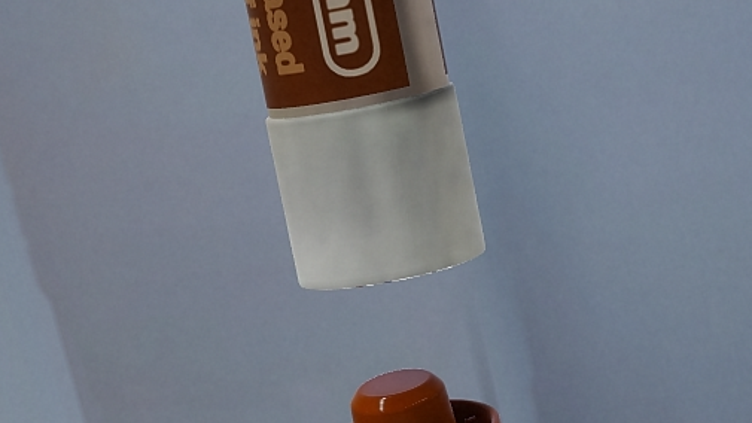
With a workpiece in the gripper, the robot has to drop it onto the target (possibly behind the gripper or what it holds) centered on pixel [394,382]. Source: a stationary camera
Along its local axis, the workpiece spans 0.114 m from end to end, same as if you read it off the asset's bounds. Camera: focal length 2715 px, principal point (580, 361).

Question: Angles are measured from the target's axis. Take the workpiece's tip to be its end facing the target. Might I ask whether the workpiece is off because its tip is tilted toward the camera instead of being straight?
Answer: Yes

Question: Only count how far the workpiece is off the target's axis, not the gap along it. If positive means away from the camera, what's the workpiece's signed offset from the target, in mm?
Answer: +2.8 mm

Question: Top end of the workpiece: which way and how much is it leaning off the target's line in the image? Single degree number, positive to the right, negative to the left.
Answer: 2°

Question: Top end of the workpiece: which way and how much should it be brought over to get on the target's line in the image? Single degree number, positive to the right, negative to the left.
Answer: -2°

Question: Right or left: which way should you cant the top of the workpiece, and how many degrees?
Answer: Left, 2 degrees

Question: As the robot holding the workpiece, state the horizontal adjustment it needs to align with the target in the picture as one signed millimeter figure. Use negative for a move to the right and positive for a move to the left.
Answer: +2.4 mm

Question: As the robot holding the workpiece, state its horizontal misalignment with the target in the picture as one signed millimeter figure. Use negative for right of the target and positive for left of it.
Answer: -2.4 mm

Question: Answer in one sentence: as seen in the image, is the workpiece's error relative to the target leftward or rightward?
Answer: Its error is rightward.
